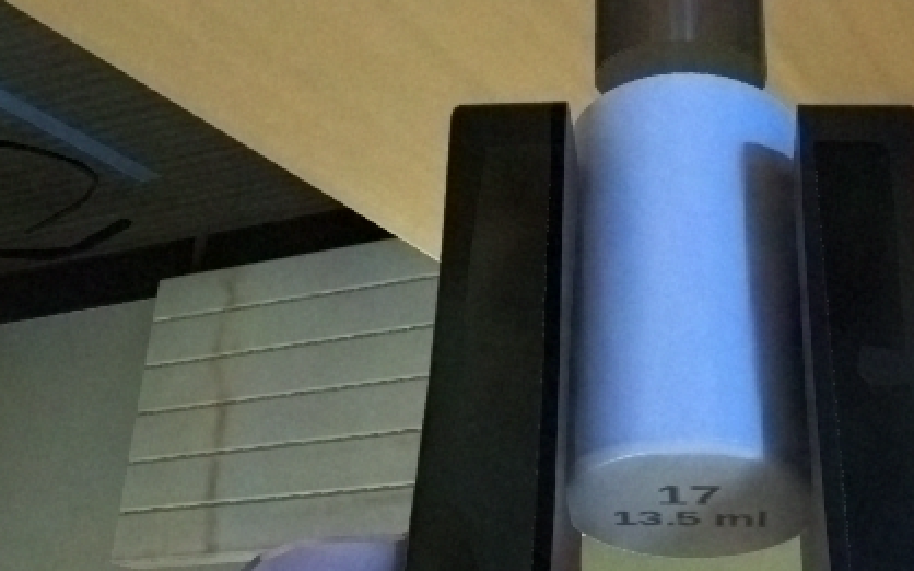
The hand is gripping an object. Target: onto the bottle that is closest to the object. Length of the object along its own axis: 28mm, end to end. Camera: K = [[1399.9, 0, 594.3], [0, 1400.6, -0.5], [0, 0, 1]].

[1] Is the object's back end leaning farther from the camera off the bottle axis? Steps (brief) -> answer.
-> If it were straight, the object would be seen about 65° from end-on
It's seen about 53° from end-on
Its back end leans 65 - 53 = 12° closer to the camera, so its leading end points farther from the camera
Answer: No
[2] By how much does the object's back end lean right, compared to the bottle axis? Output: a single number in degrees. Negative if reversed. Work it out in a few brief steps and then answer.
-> Leading end at (685, 146)
20 mm back along its center line: (688, 395)
If it were straight, that would be at (691, 420)
The difference has a component of 2.9 px left
At about 15.3 px/mm, that's 2.9 / 15.3 = 0.2 mm
Its back end leans asin(0.2 / 20) = 1° that way, so its leading end points right
Answer: -1
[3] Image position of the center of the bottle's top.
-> (680, 81)
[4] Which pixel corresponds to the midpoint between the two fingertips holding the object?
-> (683, 178)
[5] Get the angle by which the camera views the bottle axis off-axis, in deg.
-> 63 degrees
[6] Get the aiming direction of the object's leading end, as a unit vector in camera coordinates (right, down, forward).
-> [0.03, -0.73, 0.69]
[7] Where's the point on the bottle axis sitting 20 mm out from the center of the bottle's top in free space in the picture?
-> (686, 339)
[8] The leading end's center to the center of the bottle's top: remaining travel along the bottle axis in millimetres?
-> 5.6 mm
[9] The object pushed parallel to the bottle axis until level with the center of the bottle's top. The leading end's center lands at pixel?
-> (683, 79)
